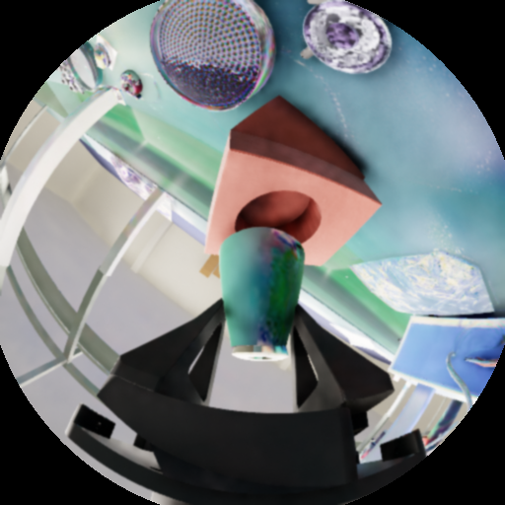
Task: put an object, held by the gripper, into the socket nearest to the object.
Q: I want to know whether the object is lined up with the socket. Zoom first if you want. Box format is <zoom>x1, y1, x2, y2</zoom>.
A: <zoom>80, 130, 390, 440</zoom>
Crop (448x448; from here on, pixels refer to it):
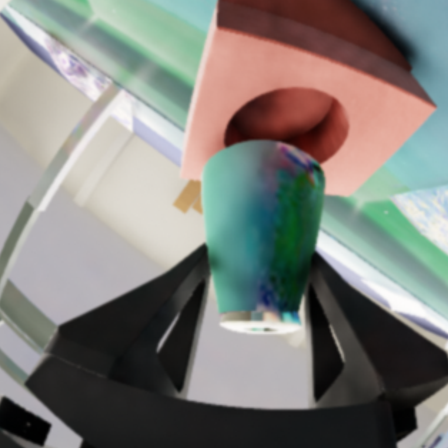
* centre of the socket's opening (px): [288, 138]
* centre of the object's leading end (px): [263, 180]
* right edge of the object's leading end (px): [321, 176]
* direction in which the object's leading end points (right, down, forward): [0.06, -0.77, 0.64]
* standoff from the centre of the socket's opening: 13.8 mm
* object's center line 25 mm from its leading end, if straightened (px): [269, 225]
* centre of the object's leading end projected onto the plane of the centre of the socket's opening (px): [260, 159]
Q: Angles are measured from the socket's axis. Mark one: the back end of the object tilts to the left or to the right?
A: left
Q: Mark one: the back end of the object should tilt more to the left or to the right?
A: right
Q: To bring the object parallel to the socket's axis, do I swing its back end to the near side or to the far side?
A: far side
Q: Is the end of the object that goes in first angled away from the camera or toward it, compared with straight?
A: away
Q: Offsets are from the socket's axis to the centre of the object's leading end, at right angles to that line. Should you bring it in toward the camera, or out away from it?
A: In toward the camera
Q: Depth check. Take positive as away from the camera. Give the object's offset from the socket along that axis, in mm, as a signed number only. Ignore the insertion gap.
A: +12.6
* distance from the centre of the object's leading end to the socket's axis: 20.7 mm
